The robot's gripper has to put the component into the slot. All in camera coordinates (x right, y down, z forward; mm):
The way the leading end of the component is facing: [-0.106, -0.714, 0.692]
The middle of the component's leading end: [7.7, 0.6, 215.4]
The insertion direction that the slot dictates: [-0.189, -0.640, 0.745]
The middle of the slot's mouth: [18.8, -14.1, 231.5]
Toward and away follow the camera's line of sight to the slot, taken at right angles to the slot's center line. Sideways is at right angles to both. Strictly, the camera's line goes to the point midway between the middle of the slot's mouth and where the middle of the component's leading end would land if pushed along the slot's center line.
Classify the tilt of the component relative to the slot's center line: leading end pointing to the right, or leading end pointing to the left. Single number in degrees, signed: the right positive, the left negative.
+6
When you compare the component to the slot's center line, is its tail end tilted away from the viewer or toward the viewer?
away
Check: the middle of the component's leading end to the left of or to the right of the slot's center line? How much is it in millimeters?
left, 14.4 mm
